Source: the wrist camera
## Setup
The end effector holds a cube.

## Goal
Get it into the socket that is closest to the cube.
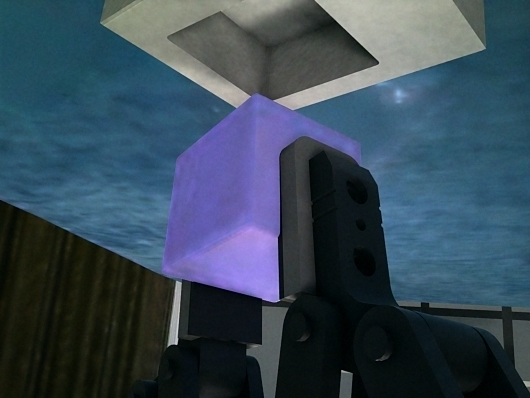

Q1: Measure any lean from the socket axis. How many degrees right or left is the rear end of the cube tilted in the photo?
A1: 4° right.

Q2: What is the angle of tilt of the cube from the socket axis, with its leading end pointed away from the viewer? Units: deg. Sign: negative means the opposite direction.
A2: 10

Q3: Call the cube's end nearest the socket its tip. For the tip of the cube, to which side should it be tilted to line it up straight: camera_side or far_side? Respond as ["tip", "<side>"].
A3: ["tip", "camera_side"]

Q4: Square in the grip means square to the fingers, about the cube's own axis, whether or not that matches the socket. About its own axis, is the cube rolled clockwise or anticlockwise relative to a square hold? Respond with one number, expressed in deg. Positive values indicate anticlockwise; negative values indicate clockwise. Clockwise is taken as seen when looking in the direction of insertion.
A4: 1

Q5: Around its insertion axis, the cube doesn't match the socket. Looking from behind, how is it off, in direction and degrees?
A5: Counter-clockwise by 14°

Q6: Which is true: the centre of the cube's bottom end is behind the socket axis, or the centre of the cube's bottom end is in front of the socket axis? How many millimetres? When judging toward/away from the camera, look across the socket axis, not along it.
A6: Behind, 9 mm

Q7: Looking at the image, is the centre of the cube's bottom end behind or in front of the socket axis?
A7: Behind

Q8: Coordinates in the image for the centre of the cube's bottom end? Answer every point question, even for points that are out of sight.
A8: (265, 149)

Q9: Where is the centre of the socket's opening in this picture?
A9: (272, 51)

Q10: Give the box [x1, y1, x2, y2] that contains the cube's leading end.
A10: [175, 87, 361, 196]

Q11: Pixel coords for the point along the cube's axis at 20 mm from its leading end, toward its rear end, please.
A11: (264, 214)

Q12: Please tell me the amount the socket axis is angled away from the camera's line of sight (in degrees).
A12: 56°

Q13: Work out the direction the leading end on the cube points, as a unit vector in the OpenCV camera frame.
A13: [0.01, -0.88, 0.48]

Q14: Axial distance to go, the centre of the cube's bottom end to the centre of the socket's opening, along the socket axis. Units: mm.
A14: 26 mm

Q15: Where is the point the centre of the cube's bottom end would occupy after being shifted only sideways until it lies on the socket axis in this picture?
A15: (264, 135)

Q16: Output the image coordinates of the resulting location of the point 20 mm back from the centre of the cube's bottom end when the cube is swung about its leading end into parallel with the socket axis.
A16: (258, 219)

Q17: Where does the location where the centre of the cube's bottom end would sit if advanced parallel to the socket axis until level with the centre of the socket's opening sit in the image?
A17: (273, 69)
